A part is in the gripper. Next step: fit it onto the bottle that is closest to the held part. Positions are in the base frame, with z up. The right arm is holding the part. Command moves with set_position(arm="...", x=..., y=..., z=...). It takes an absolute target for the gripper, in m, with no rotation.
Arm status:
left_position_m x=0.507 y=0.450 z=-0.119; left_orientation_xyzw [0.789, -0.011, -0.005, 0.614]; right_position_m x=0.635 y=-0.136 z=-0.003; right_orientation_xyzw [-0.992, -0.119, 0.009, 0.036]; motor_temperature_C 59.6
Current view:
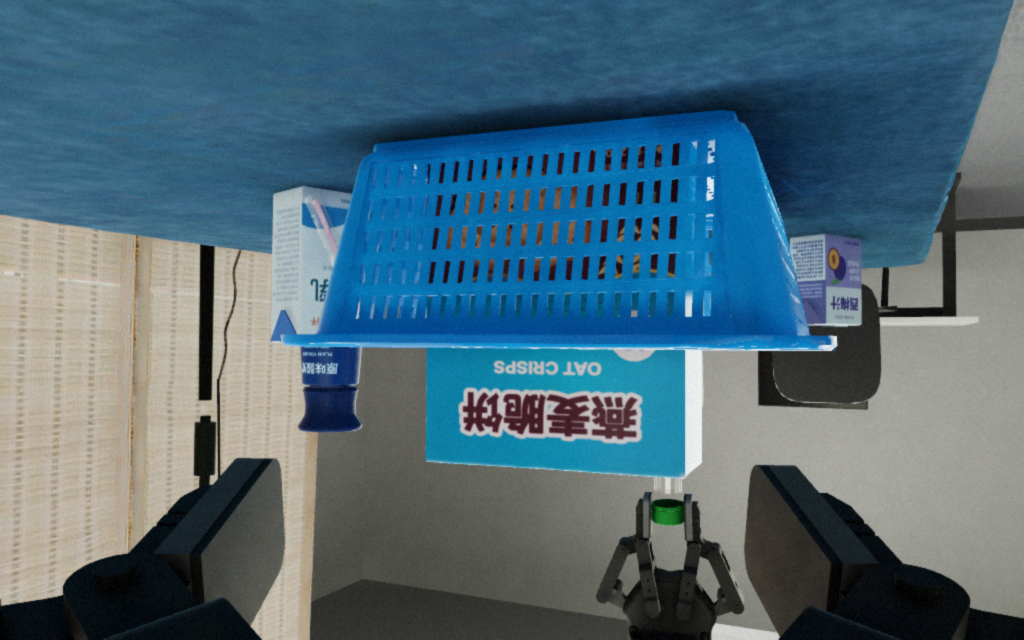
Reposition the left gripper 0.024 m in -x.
set_position(arm="left", x=0.483, y=0.450, z=-0.119)
